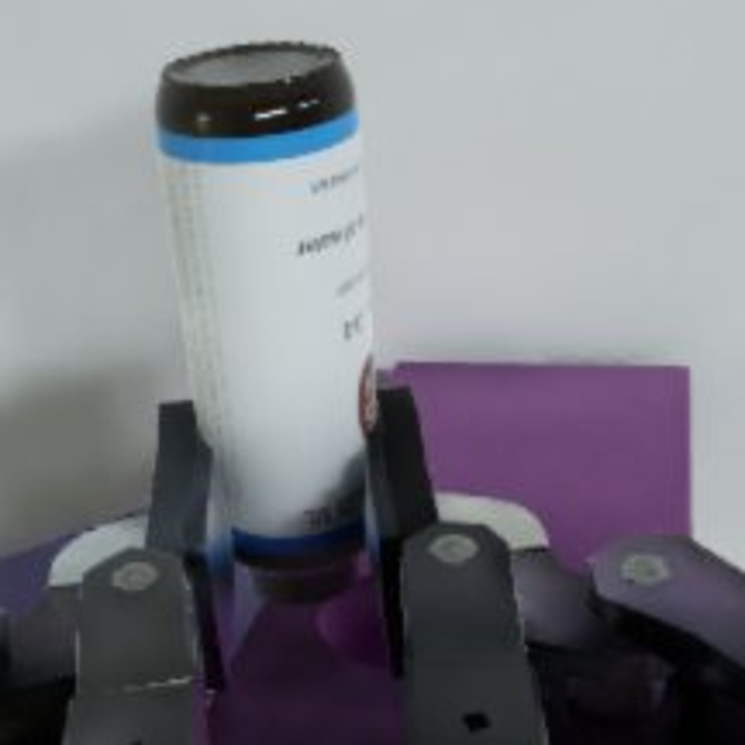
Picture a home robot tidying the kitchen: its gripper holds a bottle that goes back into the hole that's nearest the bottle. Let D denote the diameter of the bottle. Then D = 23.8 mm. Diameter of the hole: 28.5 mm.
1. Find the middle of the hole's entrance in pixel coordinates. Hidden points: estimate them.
(415, 615)

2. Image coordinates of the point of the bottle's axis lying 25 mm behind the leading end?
(287, 418)

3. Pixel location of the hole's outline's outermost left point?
(318, 621)

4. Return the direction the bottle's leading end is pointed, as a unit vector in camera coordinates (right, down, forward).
[0.08, 0.85, 0.52]

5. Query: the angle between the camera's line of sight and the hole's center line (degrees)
58

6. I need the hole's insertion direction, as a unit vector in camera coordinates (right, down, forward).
[0.08, 0.90, 0.43]

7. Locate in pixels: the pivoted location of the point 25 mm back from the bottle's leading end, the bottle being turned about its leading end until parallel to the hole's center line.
(287, 411)

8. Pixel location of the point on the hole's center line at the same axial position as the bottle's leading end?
(412, 561)

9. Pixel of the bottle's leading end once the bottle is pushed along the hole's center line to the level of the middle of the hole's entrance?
(308, 625)

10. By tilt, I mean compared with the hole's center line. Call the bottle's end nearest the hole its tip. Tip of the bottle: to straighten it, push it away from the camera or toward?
Toward

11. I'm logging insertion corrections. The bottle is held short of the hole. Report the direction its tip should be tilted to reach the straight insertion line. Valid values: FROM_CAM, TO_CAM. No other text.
TO_CAM
